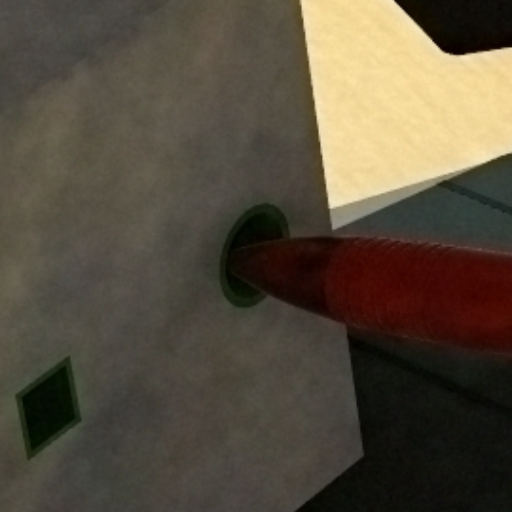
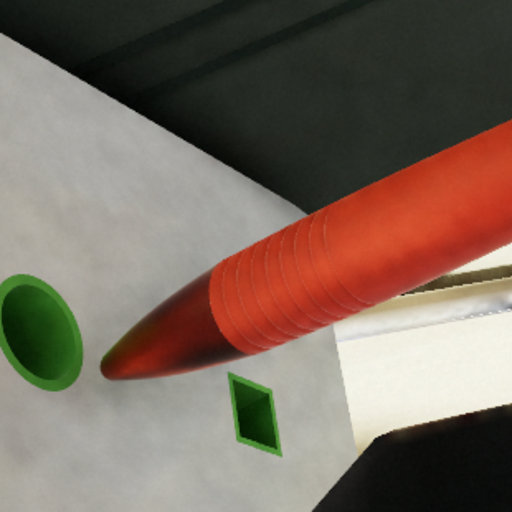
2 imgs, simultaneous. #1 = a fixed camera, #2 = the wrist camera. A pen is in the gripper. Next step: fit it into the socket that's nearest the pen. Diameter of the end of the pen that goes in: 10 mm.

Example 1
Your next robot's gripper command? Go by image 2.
Tilt the pen's back end 3° toward the top of the picture and 8° away from the viewer, pivoting on its leading end. Shift the pen 7 mm toward the top of the picture and 3 mm toward the viewer. Then guide it straight in.
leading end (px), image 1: (233, 261)
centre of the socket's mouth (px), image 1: (254, 255)
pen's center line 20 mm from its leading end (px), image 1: (366, 282)
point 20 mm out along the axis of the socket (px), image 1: (381, 299)
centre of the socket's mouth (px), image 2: (39, 331)
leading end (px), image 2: (108, 368)
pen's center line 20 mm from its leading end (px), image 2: (260, 297)
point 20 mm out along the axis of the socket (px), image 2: (201, 243)
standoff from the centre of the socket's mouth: 3 mm
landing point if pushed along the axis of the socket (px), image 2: (85, 381)
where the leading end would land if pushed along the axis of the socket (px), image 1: (215, 254)
